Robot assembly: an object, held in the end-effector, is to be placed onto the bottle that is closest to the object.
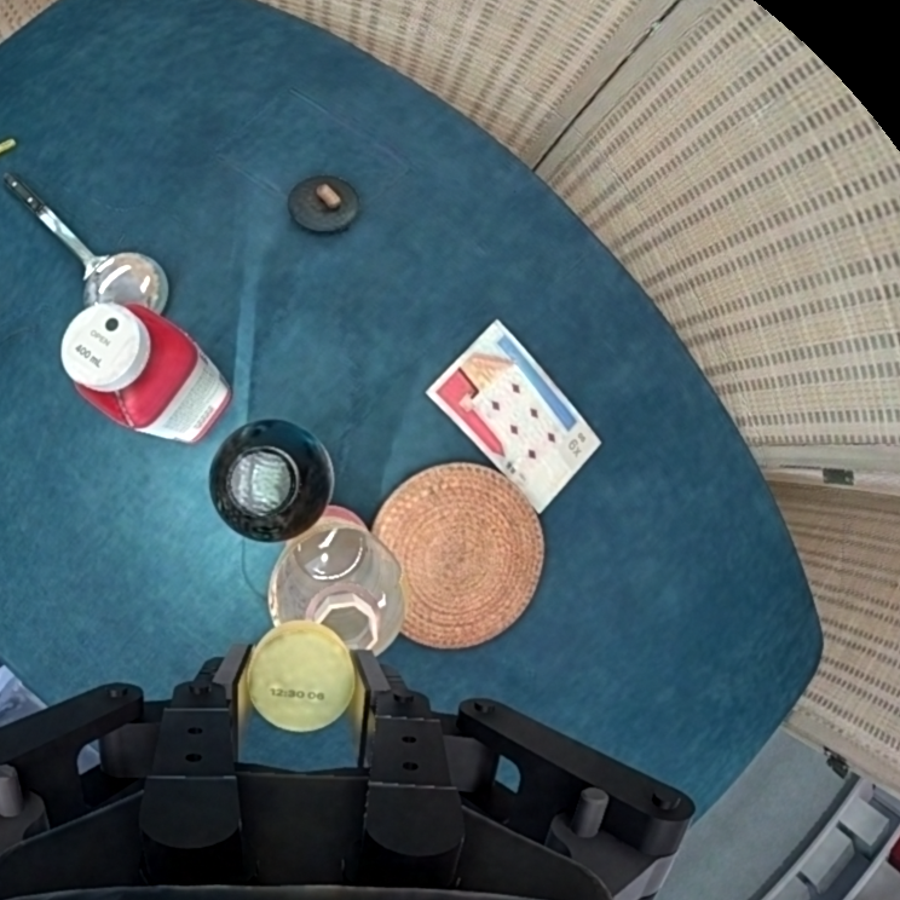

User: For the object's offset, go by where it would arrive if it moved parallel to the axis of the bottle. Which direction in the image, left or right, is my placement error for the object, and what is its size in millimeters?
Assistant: Left, 16.2 mm
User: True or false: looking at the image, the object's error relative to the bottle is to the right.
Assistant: False
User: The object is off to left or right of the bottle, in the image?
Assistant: Left
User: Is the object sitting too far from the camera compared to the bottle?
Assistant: No
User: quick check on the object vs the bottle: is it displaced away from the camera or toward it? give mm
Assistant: toward the camera, 2.2 mm
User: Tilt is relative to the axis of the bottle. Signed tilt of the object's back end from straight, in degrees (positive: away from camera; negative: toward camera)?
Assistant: -9°
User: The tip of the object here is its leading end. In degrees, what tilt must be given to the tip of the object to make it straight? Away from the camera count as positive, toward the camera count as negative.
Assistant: -9°
